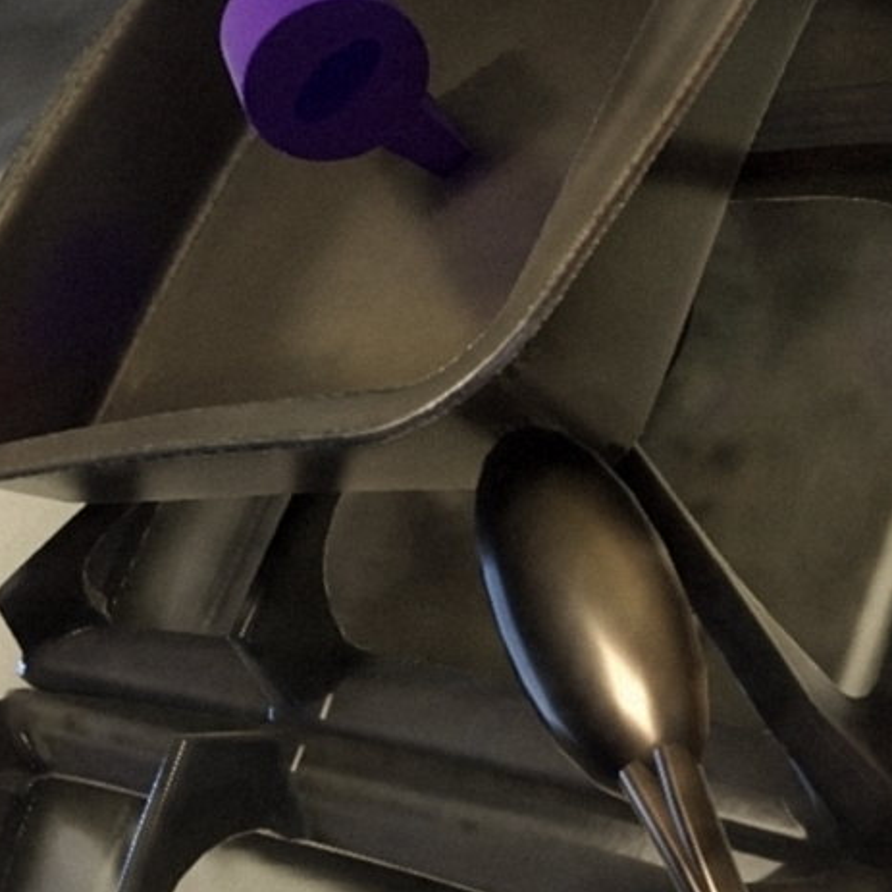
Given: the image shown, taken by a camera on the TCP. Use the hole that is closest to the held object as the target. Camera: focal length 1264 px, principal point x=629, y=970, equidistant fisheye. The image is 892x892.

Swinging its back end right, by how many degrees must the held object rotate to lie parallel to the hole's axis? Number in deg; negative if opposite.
0
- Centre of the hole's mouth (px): x=337, y=81
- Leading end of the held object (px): x=503, y=437
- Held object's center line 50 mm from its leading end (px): x=645, y=730
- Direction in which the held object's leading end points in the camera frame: [-0.35, -0.84, 0.42]
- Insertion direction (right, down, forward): [-0.35, -0.84, 0.41]
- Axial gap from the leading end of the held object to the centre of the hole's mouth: 124.3 mm
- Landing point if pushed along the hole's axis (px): x=322, y=89
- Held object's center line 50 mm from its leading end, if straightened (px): x=648, y=731
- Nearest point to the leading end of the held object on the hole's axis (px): x=525, y=424
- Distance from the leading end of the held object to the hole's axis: 3.2 mm
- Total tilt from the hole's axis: 0°
